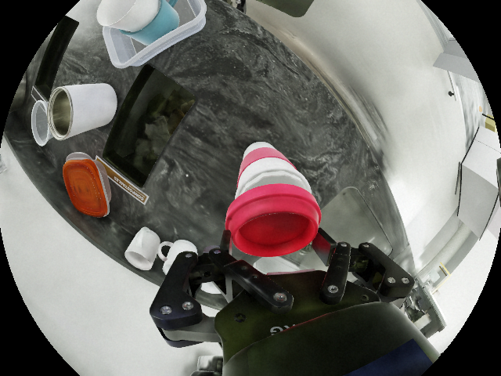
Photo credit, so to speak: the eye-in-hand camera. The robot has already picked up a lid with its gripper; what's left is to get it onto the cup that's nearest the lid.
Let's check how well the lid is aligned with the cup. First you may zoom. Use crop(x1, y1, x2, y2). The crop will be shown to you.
crop(170, 110, 340, 280)
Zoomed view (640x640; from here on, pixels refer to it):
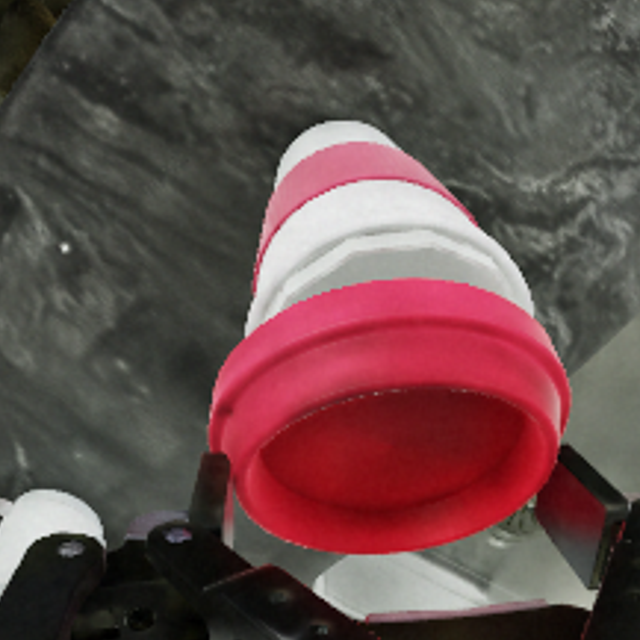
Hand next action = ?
Tilt the lid's rear end 4.8° right and 13.3° to the near side, pivoting on its leading end. Move the lid 6 mm right and 5 mm to the far side. Then slide it straight on.
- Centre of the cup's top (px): (399, 371)
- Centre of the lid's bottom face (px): (388, 410)
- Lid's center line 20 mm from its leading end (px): (397, 475)
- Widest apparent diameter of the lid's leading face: 347 px
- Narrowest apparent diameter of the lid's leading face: 216 px
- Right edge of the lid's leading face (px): (557, 372)
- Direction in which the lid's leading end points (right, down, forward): [-0.03, -0.67, 0.74]
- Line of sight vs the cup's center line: 36.4°
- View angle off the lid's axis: 52.9°
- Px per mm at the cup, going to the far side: 2.8
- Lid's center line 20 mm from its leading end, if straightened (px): (401, 462)
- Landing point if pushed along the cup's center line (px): (376, 363)
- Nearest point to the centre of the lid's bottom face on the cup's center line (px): (412, 418)
